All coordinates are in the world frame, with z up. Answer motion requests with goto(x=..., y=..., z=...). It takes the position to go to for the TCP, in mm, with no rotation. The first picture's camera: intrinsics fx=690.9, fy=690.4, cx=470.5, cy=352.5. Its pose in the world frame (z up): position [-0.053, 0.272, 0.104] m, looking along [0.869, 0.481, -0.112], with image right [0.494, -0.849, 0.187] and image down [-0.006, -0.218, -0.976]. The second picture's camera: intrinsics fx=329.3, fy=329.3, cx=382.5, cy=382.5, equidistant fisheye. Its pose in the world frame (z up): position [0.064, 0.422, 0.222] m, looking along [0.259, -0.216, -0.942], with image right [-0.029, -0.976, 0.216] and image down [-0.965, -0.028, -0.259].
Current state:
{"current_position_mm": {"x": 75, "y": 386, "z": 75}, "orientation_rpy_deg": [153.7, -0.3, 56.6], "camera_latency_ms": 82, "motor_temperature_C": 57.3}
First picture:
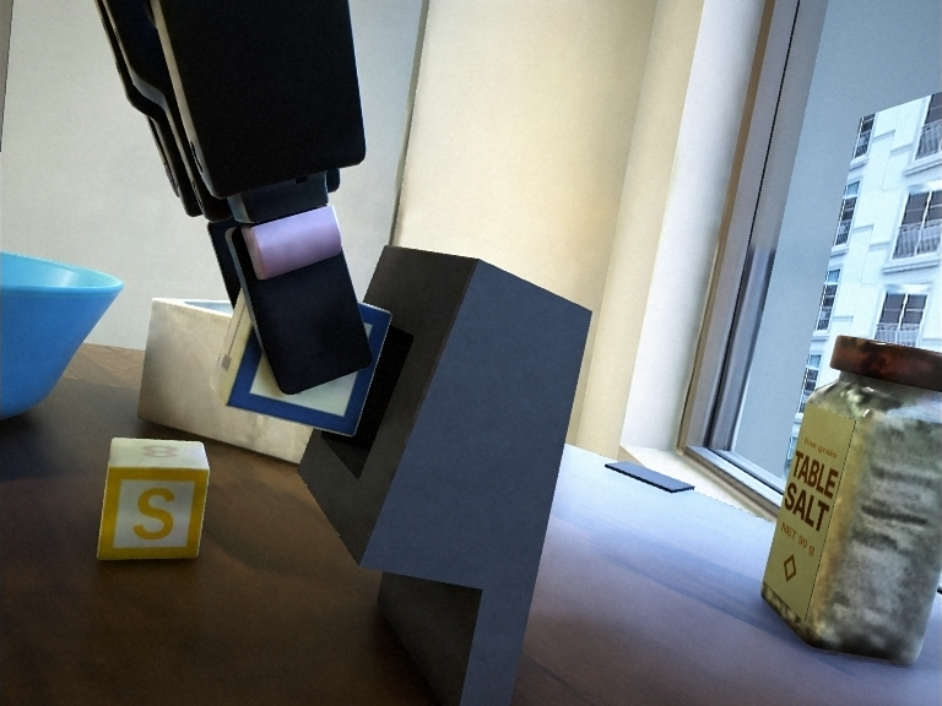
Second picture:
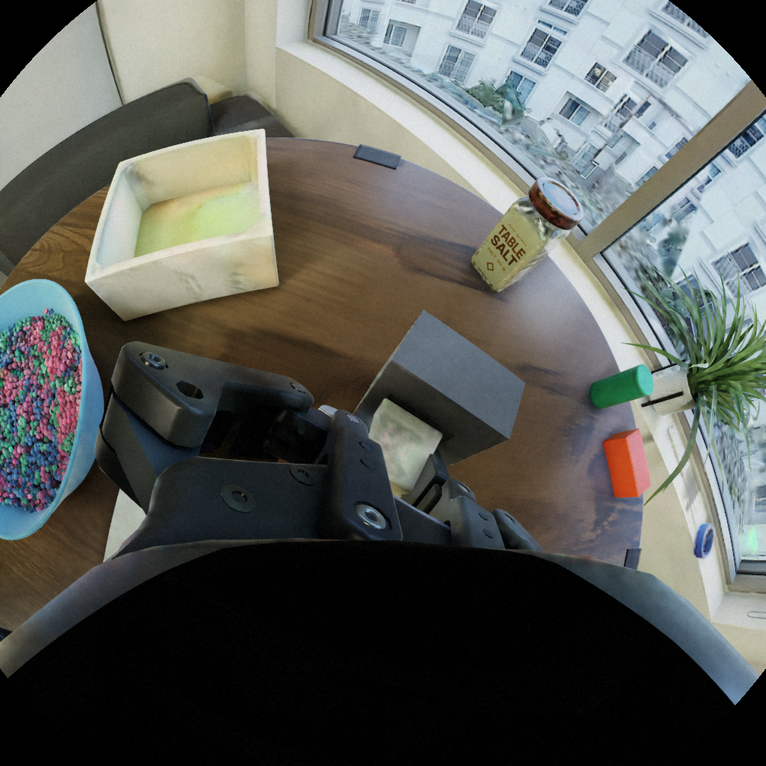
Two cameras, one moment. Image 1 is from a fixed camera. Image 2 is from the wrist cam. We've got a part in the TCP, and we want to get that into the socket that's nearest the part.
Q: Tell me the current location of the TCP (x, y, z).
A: {"x": 75, "y": 386, "z": 75}
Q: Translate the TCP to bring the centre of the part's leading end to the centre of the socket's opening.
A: goto(x=75, y=383, z=70)
